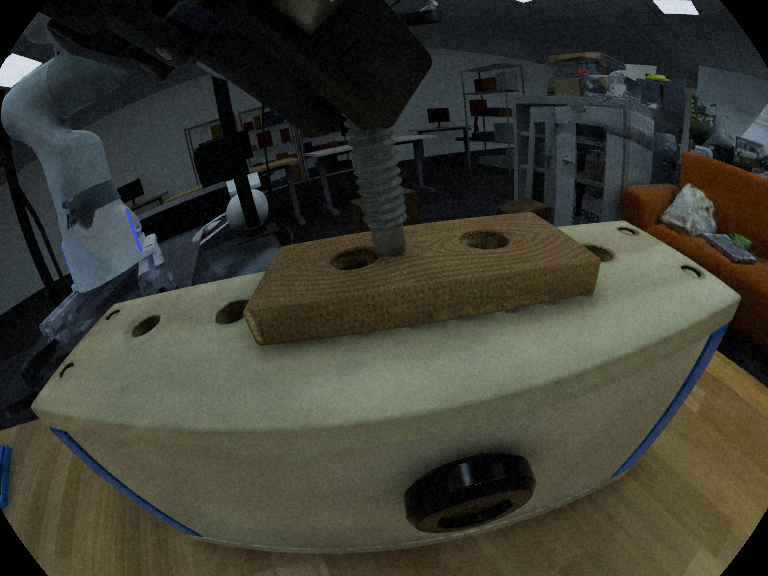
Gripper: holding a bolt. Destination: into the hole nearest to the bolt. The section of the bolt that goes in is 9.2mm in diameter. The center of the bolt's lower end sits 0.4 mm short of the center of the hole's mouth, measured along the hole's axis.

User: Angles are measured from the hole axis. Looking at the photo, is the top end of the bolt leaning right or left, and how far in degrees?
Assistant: Left, 2°

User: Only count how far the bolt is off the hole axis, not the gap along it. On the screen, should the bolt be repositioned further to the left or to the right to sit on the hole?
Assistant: It should be repositioned further to the left.

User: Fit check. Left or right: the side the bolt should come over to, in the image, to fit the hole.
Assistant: Left

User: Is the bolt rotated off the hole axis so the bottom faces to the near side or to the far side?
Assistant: Far side

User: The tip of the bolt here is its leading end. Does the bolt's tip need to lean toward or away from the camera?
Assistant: It needs to lean toward the camera.

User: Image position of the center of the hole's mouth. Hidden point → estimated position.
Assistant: [354, 257]

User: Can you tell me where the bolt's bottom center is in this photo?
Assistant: [390, 250]

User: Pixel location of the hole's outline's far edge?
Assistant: [354, 248]

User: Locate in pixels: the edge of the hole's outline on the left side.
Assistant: [330, 261]

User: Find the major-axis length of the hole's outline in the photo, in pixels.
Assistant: 49

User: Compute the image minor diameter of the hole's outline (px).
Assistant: 20

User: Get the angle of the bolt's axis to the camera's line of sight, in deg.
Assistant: 64

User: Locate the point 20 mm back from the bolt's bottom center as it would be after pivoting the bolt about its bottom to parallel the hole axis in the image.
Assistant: [380, 176]

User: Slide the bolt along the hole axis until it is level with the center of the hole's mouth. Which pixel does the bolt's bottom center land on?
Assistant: [390, 251]

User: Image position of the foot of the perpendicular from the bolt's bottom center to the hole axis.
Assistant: [354, 256]
